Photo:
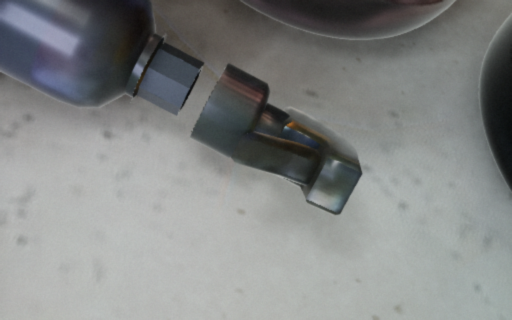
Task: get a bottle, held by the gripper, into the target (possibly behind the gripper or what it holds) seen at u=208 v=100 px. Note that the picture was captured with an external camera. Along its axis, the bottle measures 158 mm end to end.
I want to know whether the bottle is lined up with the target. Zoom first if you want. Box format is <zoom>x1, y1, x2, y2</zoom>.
<zoom>70, 0, 320, 250</zoom>
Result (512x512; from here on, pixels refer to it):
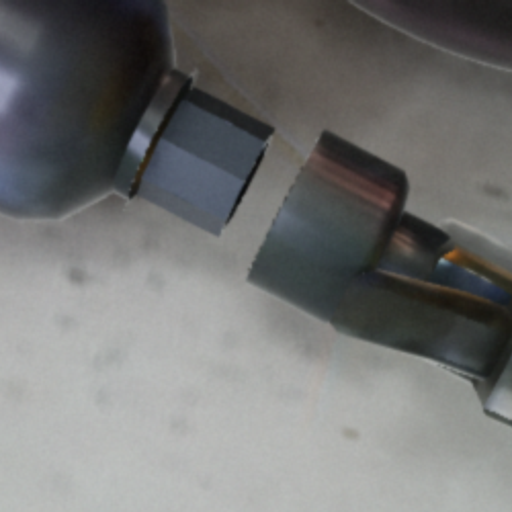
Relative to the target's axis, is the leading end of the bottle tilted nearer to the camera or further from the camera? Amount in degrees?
Nearer, 1°
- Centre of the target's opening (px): (283,205)
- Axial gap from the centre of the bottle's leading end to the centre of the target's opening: 7.3 mm
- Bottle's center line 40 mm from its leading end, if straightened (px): (37,72)
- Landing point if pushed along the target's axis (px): (285,203)
